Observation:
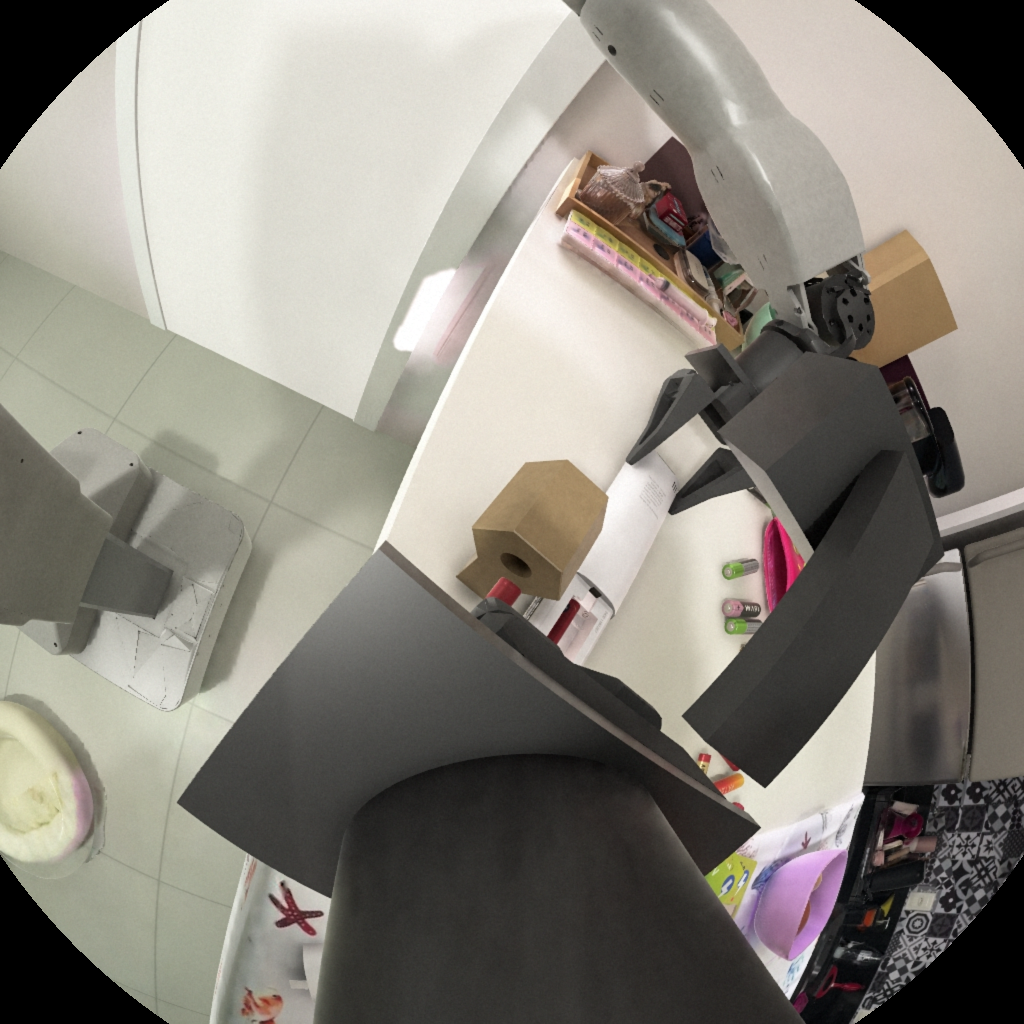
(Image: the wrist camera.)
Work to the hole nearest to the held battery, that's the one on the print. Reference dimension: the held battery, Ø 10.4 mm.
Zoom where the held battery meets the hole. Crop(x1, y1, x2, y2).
crop(470, 510, 570, 610)
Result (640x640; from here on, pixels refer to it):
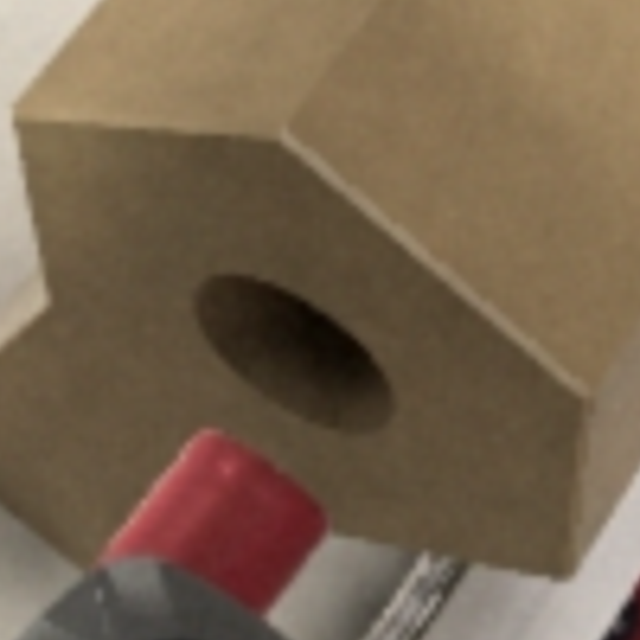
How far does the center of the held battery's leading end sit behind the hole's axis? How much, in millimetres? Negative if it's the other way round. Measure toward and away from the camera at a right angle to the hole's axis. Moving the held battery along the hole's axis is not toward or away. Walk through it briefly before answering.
Leading end at [271, 472], hole at [292, 355]
Gap along the axis ≈ 10.0 mm
Pushed straight in, it lands at [355, 352]
Its miss has a component of 39.0 px toward the viewer
Scale that way ≈ 6.86 px/mm
Offset = 39.0 / 6.86 = 5.7 mm
=> -5.7
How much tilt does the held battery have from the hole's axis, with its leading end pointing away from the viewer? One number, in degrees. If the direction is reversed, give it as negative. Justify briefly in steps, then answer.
If it were straight, the held battery would be seen about 67° from end-on
It's seen about 80° from end-on
Its rear end leans 80 - 67 = 13° away from the viewer, so its leading end points toward the viewer
=> -13
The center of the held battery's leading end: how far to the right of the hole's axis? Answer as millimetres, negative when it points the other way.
3.2
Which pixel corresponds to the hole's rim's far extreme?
[264, 396]
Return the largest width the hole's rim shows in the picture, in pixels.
236
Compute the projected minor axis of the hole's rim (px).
103
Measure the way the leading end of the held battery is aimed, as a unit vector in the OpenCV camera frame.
[0.60, -0.74, 0.30]
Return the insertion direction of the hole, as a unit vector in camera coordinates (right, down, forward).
[0.53, -0.67, 0.52]
